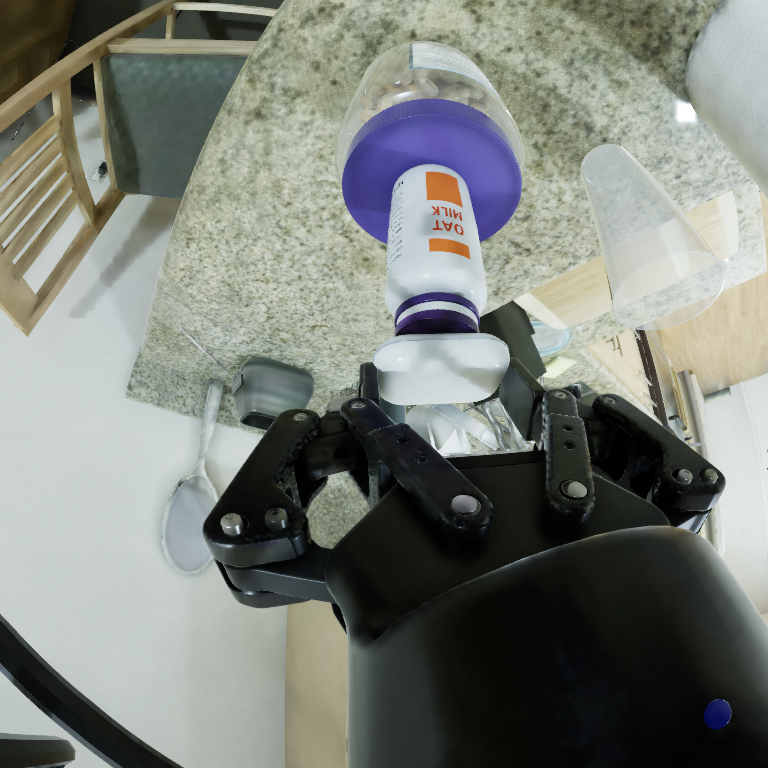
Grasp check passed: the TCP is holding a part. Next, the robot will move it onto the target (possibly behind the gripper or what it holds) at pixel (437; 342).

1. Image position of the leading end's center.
(438, 353)
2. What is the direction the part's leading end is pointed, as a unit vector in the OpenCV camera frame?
[-0.04, -0.88, 0.48]
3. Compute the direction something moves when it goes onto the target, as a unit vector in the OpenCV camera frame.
[0.04, -0.91, 0.41]
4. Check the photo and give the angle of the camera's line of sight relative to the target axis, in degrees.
60 degrees
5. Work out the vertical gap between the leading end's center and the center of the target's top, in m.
0.0030 m
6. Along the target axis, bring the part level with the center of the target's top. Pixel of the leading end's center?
(438, 348)
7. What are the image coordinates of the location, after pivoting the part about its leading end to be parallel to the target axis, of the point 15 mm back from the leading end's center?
(439, 383)
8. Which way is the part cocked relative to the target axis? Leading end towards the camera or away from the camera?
away
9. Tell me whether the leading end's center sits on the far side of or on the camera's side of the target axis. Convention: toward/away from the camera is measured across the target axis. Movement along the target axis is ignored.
far side
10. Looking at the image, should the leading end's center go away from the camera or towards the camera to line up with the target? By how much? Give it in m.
towards, 0.0051 m
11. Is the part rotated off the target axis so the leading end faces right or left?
left
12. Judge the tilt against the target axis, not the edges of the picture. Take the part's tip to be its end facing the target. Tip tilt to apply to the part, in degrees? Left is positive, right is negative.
-5°
